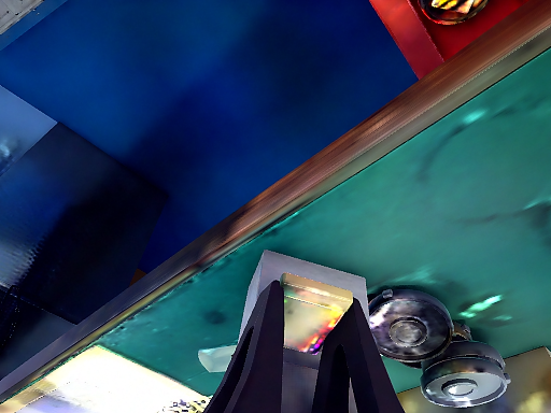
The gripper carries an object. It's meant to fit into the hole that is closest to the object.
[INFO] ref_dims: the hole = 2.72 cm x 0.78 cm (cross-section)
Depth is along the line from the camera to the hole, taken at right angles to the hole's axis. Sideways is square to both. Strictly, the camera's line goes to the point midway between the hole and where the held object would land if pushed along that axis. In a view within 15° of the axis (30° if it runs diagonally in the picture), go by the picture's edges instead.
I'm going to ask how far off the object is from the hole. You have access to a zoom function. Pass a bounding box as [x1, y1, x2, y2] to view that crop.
[170, 193, 390, 413]
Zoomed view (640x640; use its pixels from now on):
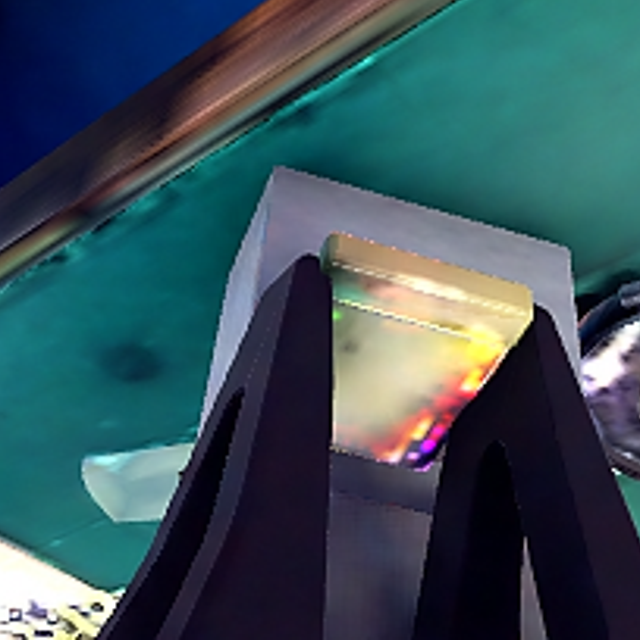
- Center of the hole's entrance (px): (401, 479)
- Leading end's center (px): (338, 437)
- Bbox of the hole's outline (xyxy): [304, 429, 495, 530]
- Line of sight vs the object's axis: 37°
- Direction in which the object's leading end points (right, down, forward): [-0.29, 0.76, 0.58]
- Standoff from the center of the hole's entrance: 11.6 mm
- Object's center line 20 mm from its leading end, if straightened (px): (391, 351)
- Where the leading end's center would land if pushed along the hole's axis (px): (311, 480)
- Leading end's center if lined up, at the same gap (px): (432, 438)
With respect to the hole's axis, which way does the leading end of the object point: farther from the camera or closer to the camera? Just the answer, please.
Closer
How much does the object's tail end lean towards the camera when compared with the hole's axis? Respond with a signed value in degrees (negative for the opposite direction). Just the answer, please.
-3
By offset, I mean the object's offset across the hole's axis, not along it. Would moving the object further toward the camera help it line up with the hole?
No
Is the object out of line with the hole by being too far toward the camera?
Yes
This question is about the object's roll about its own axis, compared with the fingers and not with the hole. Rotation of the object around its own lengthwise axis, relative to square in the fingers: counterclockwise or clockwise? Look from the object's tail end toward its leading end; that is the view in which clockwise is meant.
Clockwise
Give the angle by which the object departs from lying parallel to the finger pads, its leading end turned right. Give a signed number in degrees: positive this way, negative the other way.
5
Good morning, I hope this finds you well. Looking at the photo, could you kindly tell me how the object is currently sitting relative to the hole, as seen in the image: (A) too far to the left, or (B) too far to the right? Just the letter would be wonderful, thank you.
A
